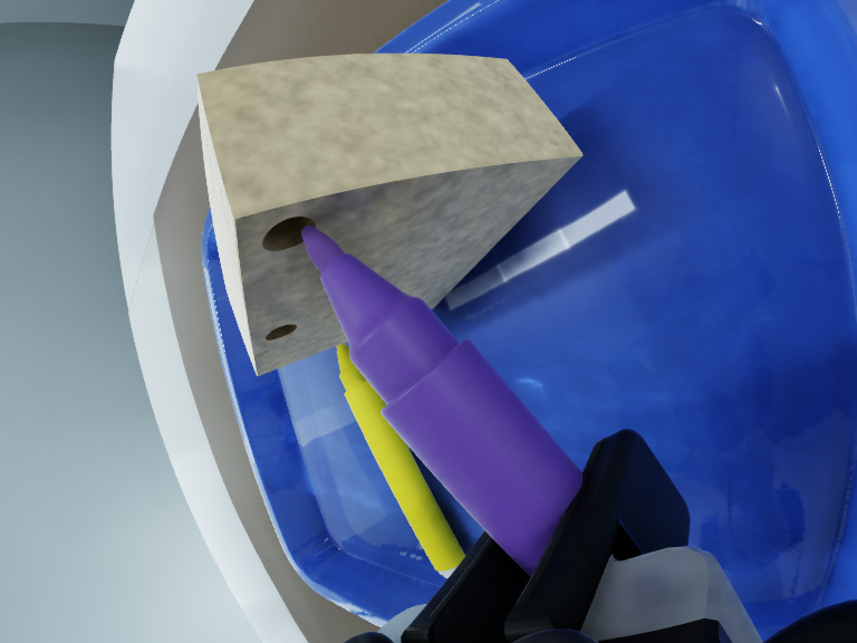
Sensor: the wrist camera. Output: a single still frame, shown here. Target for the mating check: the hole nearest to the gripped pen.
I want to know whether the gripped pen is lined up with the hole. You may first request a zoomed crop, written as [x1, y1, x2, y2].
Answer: [230, 150, 530, 450]
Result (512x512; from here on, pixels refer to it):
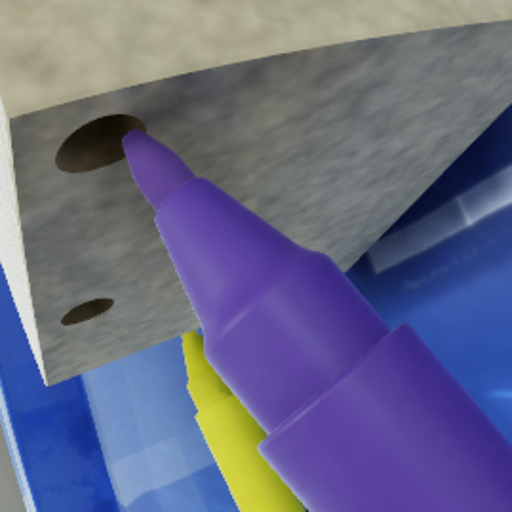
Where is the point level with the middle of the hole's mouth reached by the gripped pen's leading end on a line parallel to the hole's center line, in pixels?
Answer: (126, 130)
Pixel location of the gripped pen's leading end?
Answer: (127, 132)
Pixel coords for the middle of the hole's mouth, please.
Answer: (101, 144)
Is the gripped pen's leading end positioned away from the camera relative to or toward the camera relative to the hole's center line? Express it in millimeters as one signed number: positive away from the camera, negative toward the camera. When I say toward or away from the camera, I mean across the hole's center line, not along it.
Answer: -0.5
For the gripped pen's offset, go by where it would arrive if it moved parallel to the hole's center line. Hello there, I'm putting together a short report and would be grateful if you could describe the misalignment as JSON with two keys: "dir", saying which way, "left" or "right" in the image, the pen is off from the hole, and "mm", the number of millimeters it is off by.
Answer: {"dir": "right", "mm": 2.5}
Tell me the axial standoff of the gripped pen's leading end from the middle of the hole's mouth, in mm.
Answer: 0.2 mm
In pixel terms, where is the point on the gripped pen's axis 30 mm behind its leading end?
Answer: (353, 406)
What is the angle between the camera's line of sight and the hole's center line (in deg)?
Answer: 61°
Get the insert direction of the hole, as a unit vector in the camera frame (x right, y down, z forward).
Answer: [-0.44, -0.88, 0.17]
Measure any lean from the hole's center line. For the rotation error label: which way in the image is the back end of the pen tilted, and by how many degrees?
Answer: Right, 14°
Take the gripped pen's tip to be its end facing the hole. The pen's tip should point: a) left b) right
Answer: b
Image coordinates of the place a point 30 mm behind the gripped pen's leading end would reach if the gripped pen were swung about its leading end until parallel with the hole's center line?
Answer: (274, 457)
